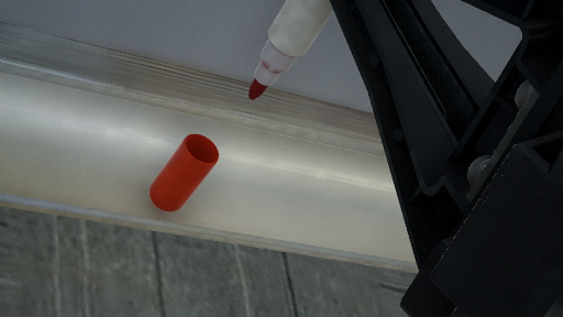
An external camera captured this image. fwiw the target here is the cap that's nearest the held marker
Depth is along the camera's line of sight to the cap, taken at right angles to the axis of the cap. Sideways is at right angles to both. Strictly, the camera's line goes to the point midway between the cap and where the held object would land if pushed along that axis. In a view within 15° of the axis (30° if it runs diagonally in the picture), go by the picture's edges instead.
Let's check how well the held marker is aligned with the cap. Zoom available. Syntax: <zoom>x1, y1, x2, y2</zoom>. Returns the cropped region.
<zoom>140, 0, 370, 230</zoom>
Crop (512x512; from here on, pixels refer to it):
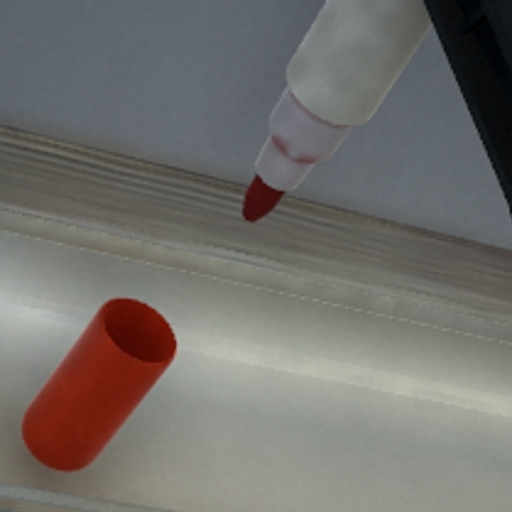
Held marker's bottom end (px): (247, 219)
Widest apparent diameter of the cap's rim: 76 px
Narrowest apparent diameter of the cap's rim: 49 px
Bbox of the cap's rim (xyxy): [105, 301, 171, 361]
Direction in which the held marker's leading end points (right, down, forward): [-0.45, 0.66, 0.60]
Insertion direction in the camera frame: [-0.51, 0.59, 0.62]
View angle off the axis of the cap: 49.5°
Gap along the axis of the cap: 20.7 mm
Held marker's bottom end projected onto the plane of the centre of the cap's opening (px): (162, 327)
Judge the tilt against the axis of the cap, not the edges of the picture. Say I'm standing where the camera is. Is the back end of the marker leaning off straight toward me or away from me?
Away
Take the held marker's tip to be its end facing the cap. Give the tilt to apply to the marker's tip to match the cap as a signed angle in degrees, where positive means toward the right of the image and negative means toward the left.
-4.6°
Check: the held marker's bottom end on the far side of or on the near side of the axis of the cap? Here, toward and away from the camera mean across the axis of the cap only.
Far side
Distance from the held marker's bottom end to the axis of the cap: 3.8 mm
